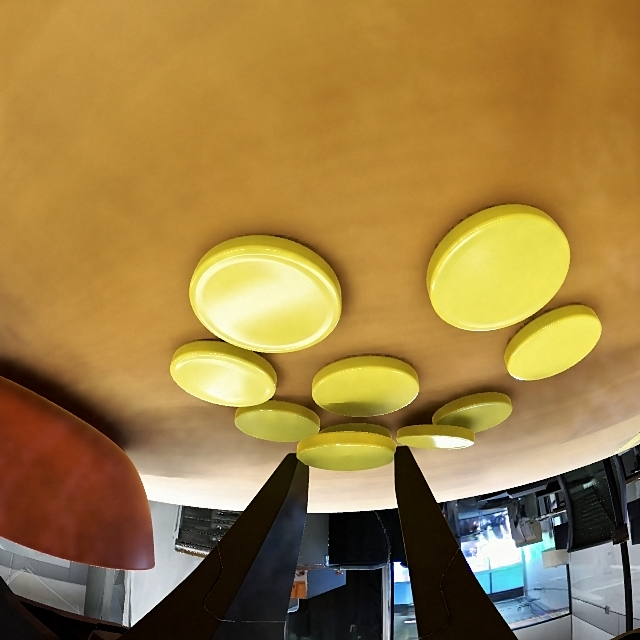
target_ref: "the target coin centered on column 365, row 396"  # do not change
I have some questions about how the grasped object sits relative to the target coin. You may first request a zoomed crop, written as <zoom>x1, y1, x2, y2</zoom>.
<zoom>250, 310, 510, 570</zoom>
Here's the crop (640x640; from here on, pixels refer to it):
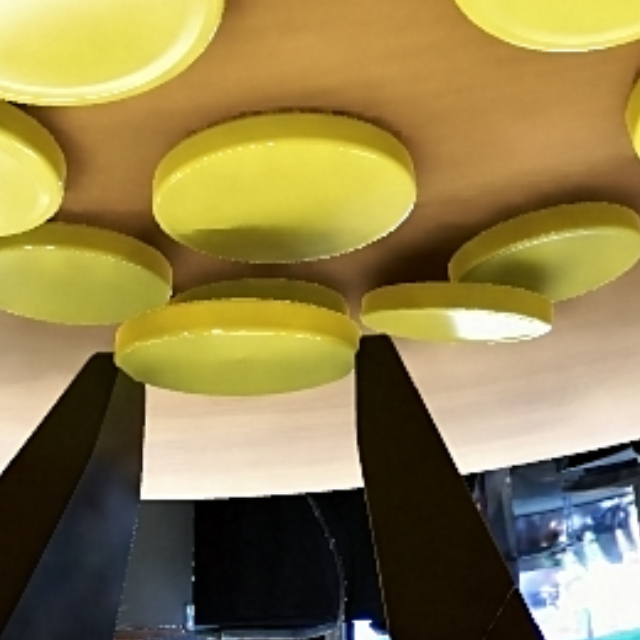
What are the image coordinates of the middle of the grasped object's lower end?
(238, 339)
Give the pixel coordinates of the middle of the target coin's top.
(284, 212)
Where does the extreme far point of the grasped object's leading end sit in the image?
(242, 370)
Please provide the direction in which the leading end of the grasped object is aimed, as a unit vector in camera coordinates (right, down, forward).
[0.04, -0.77, 0.64]
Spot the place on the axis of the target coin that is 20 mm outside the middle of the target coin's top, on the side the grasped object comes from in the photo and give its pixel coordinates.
(292, 394)
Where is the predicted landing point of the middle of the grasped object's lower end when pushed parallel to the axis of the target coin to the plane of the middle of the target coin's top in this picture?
(237, 264)
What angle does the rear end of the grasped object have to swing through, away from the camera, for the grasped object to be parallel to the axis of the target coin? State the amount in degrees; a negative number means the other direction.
0
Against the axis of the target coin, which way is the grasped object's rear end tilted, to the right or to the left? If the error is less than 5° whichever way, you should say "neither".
neither
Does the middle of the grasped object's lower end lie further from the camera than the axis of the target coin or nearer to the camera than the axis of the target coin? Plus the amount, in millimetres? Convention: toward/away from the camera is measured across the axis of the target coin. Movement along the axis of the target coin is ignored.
further, 13 mm
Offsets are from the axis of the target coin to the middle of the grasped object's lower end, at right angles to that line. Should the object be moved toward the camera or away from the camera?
toward the camera
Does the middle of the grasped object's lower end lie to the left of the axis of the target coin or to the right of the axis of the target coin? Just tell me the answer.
left
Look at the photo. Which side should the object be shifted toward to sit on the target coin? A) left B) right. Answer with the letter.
B
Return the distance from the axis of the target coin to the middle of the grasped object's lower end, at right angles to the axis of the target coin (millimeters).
15 mm
